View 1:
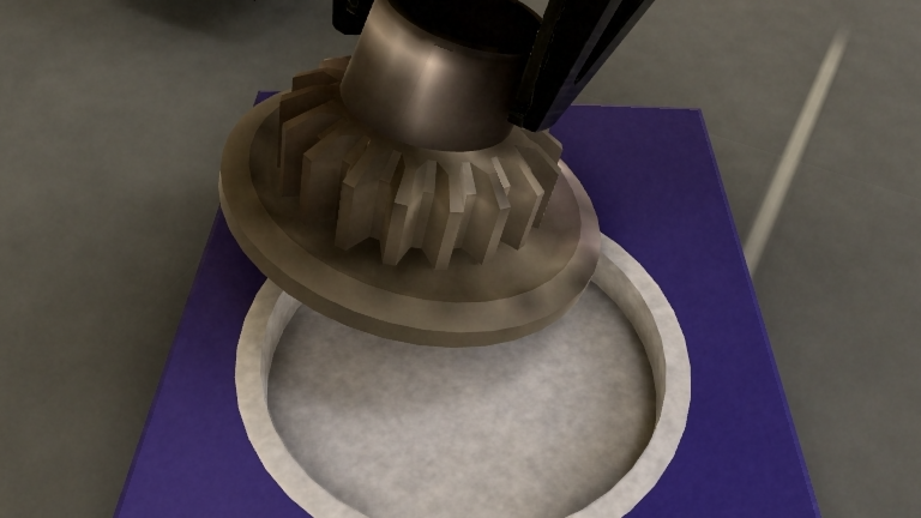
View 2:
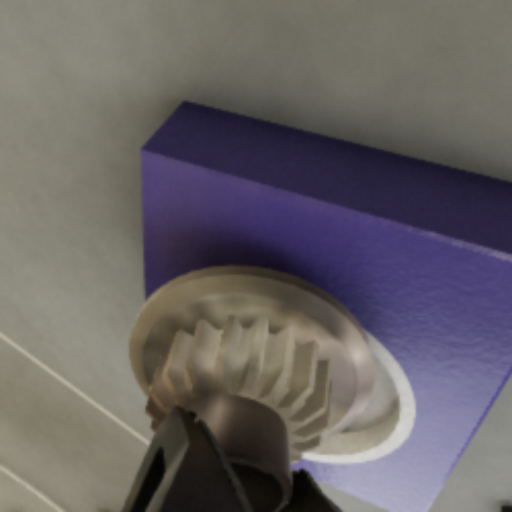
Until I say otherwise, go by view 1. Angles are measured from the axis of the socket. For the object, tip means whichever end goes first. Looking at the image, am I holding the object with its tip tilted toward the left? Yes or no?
Yes
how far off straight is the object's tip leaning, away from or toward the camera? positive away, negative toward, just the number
-4°
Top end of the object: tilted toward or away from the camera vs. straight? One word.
away
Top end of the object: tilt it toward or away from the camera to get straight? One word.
toward
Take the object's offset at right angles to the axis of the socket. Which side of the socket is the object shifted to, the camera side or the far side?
The far side, 25.2 mm.
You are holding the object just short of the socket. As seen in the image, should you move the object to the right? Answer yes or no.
Yes
